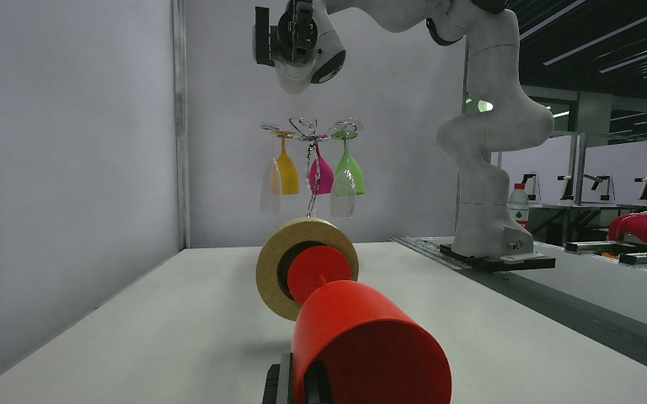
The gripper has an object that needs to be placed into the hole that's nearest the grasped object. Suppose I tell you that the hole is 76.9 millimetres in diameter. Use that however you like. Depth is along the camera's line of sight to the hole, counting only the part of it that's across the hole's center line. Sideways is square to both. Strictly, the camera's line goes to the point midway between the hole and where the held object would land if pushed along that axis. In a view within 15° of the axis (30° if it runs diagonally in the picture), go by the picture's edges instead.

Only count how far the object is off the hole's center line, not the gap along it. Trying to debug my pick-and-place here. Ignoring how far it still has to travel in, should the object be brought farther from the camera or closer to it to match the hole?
Closer
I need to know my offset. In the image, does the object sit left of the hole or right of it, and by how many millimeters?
Right of it, 9.3 mm
